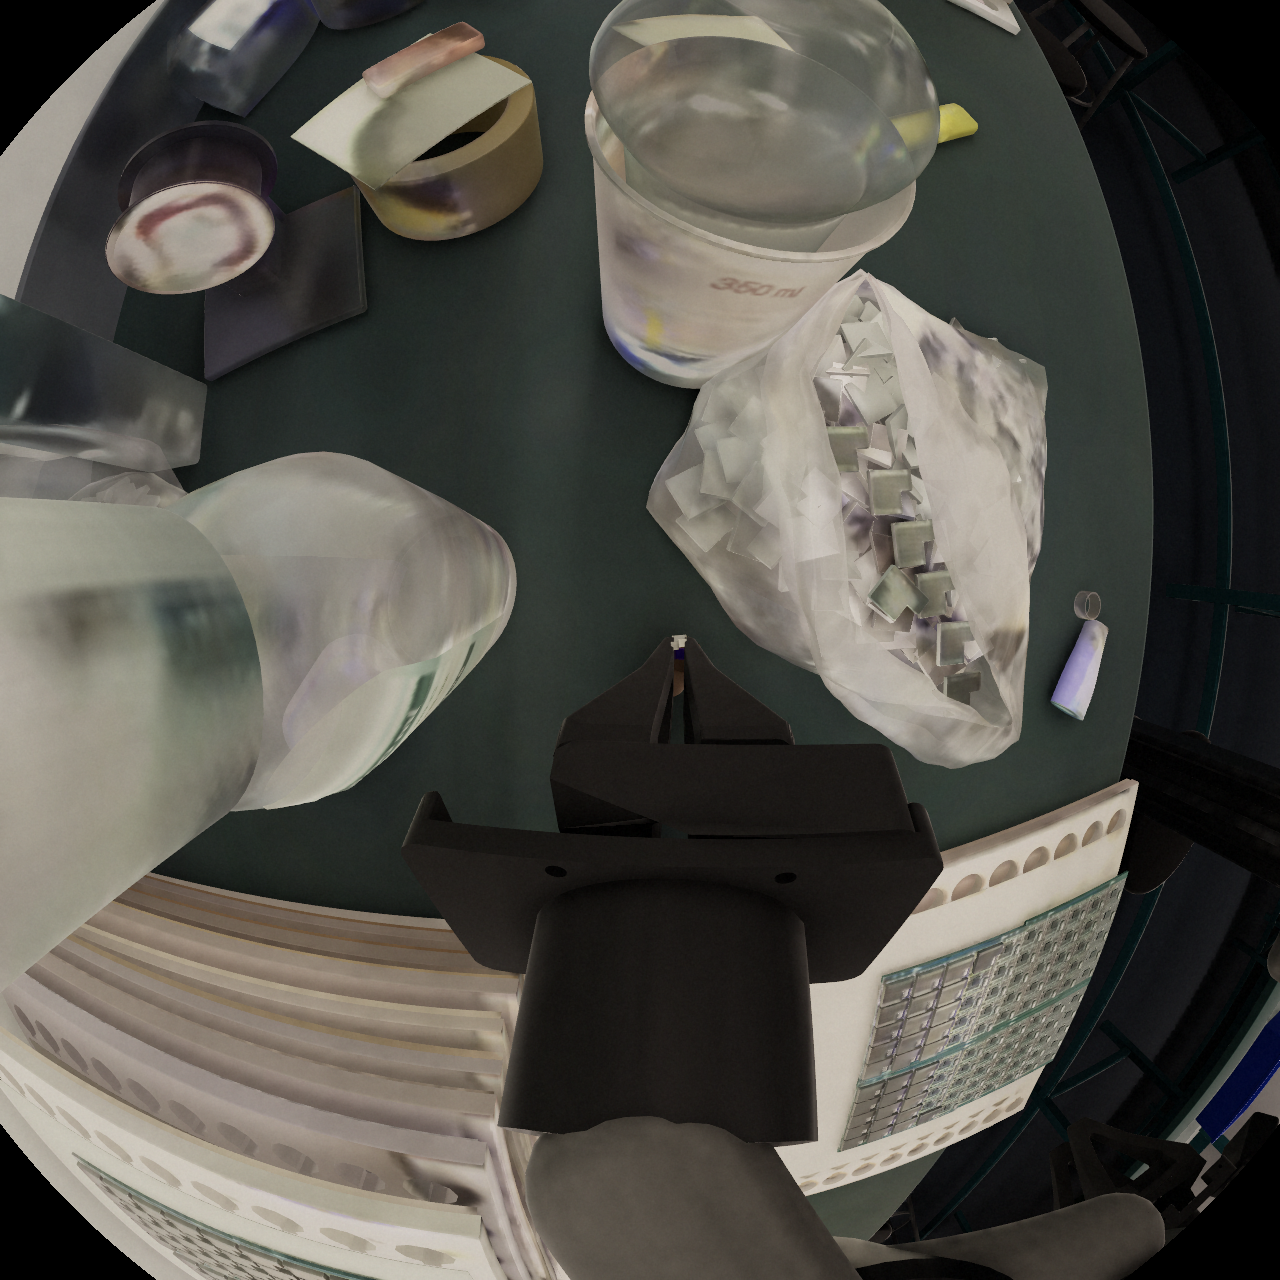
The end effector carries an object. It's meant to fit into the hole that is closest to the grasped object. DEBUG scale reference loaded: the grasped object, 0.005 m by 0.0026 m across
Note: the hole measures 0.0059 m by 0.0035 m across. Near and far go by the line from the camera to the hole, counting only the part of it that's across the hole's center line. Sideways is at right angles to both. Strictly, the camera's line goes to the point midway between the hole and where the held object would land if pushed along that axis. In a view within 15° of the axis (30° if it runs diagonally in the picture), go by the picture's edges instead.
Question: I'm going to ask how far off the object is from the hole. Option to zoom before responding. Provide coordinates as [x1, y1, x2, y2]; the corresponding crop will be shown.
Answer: [620, 580, 730, 690]
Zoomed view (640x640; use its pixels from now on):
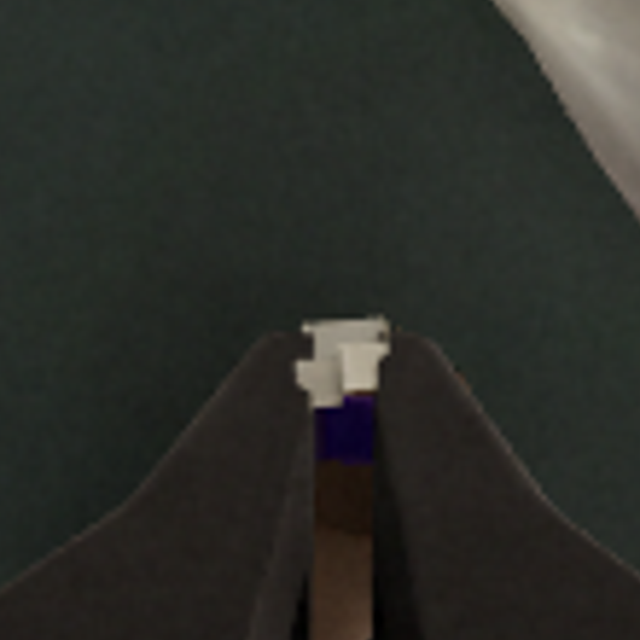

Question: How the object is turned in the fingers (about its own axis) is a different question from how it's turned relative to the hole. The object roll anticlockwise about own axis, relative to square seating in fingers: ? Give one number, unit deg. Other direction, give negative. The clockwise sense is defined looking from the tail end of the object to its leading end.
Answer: +6

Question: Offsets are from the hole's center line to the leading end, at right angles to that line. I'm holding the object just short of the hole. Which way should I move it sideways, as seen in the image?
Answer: Right.

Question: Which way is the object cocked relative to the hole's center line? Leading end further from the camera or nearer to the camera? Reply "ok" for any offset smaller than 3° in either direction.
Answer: further

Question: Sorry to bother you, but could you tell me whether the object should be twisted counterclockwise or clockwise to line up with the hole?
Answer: Clockwise

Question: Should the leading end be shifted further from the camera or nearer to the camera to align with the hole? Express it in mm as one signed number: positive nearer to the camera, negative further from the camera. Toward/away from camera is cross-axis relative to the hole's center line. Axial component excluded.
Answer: +1.4

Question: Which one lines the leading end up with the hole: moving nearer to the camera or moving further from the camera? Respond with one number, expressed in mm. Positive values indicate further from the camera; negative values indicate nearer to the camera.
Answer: -1.4
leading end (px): (345, 342)
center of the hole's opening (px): (372, 430)
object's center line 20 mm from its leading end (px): (343, 380)
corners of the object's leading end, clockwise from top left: (301, 324), (385, 317), (389, 360), (305, 368)
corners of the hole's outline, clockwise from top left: (325, 401), (419, 406), (420, 460), (325, 455)
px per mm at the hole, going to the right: 16.3
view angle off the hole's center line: 21°
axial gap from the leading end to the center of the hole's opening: 7.2 mm
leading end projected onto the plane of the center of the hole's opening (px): (326, 382)
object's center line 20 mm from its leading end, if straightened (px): (408, 214)
